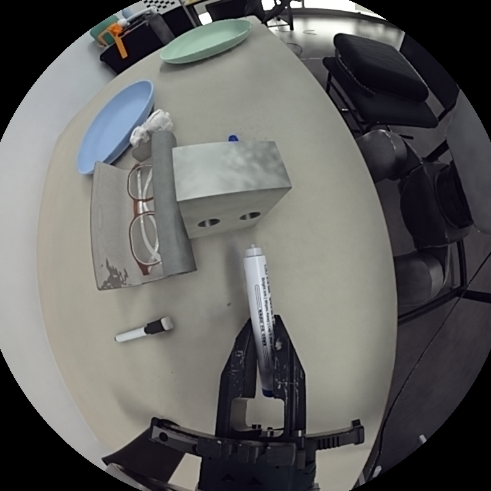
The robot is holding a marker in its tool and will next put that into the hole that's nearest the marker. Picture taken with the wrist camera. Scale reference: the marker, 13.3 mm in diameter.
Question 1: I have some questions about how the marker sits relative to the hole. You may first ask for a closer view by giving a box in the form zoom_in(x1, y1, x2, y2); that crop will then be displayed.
zoom_in(160, 180, 320, 340)
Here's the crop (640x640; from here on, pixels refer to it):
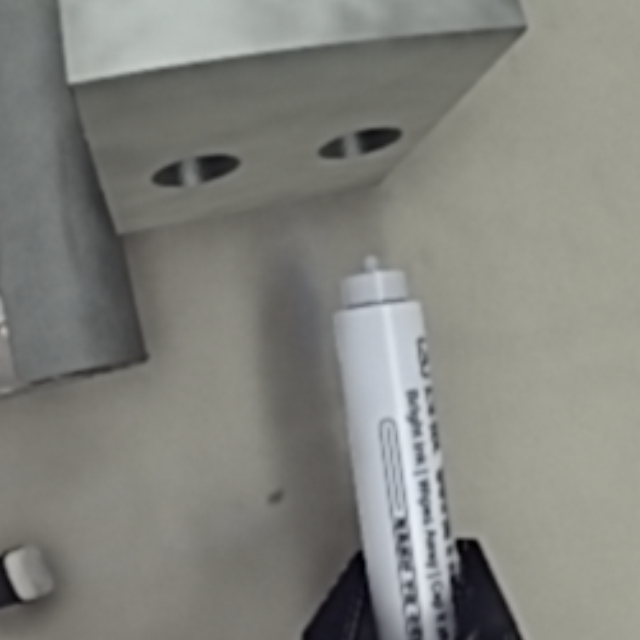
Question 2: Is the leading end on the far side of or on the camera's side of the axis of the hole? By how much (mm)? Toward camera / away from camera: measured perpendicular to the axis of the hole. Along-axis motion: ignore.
7.2 mm to the camera's side
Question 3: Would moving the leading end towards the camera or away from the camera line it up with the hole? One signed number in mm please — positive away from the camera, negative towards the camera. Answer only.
7.2
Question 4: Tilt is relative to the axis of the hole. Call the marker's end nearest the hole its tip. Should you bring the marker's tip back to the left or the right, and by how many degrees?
The left, 6°
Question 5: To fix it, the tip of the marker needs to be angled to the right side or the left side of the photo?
It needs to be angled to the left side.
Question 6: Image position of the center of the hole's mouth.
[360, 143]
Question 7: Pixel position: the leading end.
[369, 256]
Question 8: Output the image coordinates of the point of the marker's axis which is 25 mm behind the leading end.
[391, 419]
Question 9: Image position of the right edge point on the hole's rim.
[403, 133]
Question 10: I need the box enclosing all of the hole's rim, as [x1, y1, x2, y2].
[317, 126, 402, 159]
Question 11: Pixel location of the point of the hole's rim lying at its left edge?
[317, 154]
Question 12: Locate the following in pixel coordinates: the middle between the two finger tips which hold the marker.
[418, 547]
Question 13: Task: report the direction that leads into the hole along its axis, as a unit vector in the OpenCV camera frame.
[-0.23, -0.96, 0.13]
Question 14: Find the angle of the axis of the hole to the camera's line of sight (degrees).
74
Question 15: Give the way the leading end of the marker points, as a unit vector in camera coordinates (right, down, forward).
[-0.13, -0.98, 0.15]
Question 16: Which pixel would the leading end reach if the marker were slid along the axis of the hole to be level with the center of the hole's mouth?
[339, 135]
